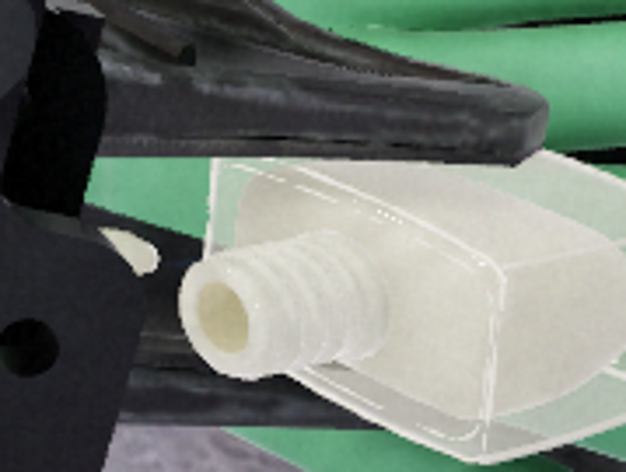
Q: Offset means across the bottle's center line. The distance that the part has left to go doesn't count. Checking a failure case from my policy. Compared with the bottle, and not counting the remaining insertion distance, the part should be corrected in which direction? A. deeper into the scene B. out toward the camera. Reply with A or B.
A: B
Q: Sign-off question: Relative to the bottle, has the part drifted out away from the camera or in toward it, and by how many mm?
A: Out away from the camera, 3 mm
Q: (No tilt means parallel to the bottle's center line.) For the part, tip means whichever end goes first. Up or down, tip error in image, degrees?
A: Down 13°
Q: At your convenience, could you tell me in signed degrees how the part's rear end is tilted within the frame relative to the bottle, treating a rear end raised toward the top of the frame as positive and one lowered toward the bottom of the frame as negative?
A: +13°
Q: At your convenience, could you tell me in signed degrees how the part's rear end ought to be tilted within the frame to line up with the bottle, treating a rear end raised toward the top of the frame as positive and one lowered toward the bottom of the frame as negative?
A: -13°
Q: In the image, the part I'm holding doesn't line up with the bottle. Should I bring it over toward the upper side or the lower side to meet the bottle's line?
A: lower
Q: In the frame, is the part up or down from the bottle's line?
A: It's up from the line in the frame.
